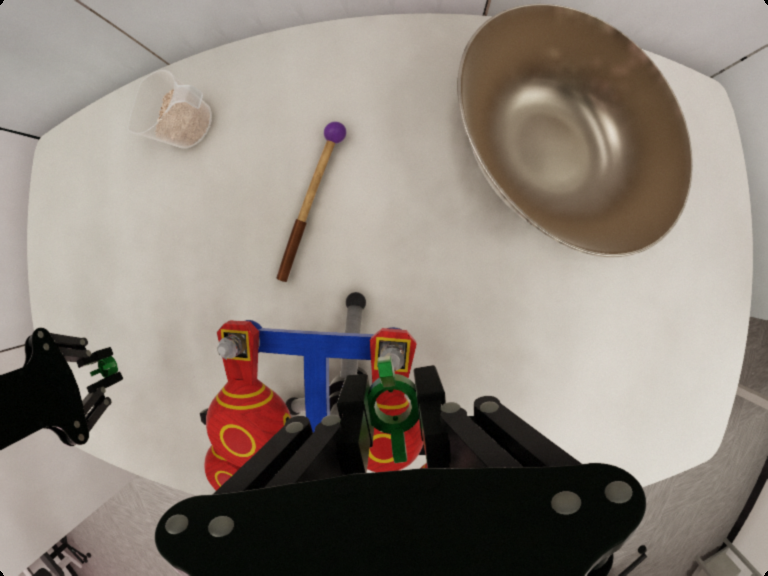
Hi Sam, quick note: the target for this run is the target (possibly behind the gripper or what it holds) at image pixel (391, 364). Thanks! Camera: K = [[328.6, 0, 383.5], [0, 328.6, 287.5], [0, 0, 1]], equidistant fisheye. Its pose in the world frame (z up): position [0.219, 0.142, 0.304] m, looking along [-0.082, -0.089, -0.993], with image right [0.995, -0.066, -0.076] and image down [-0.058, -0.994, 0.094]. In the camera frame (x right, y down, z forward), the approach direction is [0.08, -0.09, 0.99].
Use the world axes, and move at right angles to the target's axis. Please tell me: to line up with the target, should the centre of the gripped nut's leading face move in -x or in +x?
-x
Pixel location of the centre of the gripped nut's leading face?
(393, 398)
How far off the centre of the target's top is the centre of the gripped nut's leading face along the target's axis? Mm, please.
29.0 mm
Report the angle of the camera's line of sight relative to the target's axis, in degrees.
19.0
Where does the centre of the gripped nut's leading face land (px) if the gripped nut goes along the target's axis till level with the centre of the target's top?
(396, 370)
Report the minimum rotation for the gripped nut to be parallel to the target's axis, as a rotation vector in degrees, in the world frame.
[9, -3, 0]
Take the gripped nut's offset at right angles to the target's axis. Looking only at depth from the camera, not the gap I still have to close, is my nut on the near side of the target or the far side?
It's on the far side.
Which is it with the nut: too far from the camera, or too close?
Too far from the camera, 2.5 mm.
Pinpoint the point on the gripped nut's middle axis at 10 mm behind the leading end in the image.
(393, 407)
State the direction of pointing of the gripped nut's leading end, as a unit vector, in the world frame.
[-0.05, -0.15, -0.99]
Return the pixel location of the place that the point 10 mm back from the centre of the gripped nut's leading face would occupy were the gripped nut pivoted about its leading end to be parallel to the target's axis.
(391, 411)
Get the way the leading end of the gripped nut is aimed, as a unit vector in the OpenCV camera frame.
[0.03, 0.06, 1.00]
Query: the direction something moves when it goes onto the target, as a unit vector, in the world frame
[0.00, 0.00, -1.00]
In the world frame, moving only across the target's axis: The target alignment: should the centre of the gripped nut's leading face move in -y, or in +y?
+y
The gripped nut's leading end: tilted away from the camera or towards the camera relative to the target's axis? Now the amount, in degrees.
9.1° away
